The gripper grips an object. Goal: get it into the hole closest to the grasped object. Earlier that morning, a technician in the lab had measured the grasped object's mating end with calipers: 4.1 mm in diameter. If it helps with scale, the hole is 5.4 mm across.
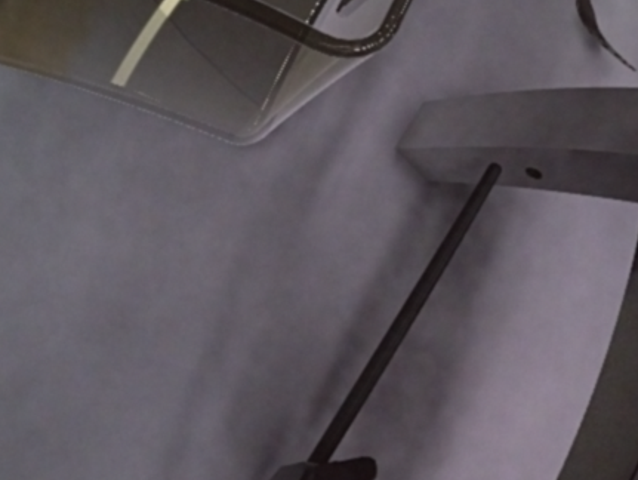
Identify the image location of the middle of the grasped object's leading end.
(497, 165)

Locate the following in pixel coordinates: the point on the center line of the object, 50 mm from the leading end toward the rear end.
(401, 325)

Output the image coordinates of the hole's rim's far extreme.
(531, 177)

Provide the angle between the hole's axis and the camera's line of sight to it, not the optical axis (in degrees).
58°

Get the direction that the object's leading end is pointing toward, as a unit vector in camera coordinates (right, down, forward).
[0.52, -0.85, 0.11]

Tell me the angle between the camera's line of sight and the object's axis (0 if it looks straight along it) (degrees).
60°

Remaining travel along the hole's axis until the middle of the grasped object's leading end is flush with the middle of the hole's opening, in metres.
0.0066 m

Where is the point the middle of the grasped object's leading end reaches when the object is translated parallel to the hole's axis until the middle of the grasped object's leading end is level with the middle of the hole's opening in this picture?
(505, 147)

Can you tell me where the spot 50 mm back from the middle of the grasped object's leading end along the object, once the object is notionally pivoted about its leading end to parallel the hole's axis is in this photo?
(412, 331)

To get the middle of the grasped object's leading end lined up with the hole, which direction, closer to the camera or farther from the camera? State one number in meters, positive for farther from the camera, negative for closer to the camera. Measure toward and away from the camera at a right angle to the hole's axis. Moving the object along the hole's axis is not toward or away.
0.0062

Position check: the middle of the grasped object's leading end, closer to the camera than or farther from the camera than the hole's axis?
closer

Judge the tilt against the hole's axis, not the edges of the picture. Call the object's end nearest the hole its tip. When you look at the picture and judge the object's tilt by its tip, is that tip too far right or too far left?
The tip is too far right.

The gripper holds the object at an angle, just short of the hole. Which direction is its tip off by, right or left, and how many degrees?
Right, 4 degrees

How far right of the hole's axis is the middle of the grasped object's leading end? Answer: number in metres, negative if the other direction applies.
-0.0103

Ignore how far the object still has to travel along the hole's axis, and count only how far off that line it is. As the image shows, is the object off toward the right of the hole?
No
